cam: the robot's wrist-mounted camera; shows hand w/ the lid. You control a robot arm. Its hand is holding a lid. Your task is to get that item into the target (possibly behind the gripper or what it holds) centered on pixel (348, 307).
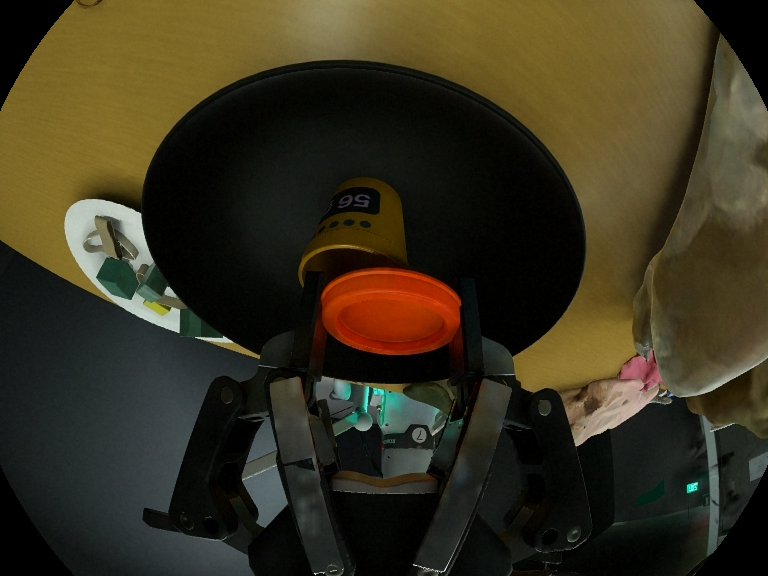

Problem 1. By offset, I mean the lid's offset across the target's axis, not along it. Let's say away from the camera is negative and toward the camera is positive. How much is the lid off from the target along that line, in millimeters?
+4.1 mm
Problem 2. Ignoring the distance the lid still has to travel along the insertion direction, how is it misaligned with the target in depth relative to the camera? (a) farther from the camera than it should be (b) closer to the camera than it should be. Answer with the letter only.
b
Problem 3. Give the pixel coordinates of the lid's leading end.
x=391, y=310
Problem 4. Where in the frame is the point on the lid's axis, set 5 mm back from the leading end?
x=390, y=321
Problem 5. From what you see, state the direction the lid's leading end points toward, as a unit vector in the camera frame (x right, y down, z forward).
[0.07, -0.81, 0.58]
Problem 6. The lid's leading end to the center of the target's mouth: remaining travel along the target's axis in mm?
1.2 mm
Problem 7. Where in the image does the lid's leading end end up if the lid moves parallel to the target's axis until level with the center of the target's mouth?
x=391, y=307
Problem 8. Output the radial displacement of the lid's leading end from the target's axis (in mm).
16.5 mm
